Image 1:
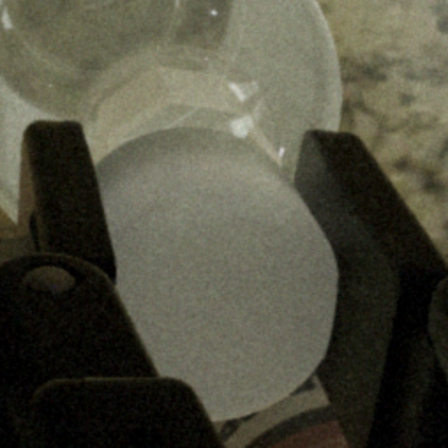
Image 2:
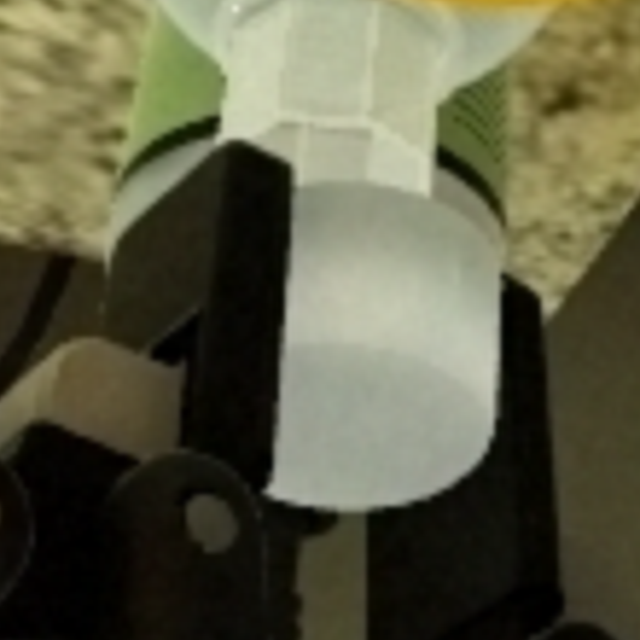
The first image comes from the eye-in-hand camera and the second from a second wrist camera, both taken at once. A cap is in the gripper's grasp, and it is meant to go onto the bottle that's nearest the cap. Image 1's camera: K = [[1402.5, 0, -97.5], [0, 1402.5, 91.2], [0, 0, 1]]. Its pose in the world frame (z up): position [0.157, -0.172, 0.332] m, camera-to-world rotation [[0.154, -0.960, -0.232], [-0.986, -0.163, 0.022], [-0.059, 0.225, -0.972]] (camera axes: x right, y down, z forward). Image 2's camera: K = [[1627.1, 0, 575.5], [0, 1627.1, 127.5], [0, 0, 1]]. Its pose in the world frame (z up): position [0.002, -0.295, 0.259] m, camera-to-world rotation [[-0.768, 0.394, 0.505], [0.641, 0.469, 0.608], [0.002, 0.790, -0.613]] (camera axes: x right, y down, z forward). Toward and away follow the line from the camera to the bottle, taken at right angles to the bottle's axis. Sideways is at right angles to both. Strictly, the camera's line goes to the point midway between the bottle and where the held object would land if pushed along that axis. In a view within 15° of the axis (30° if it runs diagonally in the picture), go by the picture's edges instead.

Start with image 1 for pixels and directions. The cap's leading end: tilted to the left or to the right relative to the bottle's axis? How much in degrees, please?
1 degree left
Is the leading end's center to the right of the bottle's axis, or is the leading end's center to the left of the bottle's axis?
Left
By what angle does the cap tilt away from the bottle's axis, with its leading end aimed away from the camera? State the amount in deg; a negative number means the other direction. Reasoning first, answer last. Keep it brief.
If it were straight, the cap would be seen about 20° from end-on
It's seen about 25° from end-on
Its rear end leans 25 - 20 = 5° further from the camera, so its leading end points nearer to the camera
Final answer: -5
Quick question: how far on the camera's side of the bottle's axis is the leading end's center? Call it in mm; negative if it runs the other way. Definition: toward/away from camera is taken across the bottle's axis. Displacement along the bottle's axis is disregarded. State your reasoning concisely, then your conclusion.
Image 1: leading end at [182, 240], bottle at [189, 181]
Image 2: leading end at [355, 274], bottle at [325, 178]
Let g be the gap along the axis, d the offset away from image 1's camera, and s the offset to the right in image 1
s ≈ -3.8 mm
In image 1 it looks 6.0 mm out along the axis: 0.32 g + 0.95 d + 0.03 s = 6.0
In image 2 it looks 9.1 mm out along the axis: 0.81 g - 0.58 d - 0.05 s = 9.1
Solving: g = 12.6 mm, d = 2.2 mm
Final answer: -2.2
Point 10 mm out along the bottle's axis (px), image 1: [201, 204]
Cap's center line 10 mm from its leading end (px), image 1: [197, 276]
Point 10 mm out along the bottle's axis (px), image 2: [316, 258]
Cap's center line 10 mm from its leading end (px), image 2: [347, 357]
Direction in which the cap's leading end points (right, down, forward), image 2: [-0.02, -0.74, 0.68]
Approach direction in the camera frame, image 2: [0.00, -0.79, 0.61]
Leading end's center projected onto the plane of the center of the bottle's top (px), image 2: [365, 171]
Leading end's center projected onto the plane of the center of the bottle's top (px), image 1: [168, 208]
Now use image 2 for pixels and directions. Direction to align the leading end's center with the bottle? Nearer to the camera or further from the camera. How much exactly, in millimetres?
1.9 mm further
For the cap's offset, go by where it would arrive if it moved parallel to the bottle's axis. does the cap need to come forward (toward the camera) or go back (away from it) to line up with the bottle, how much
back, 1.9 mm
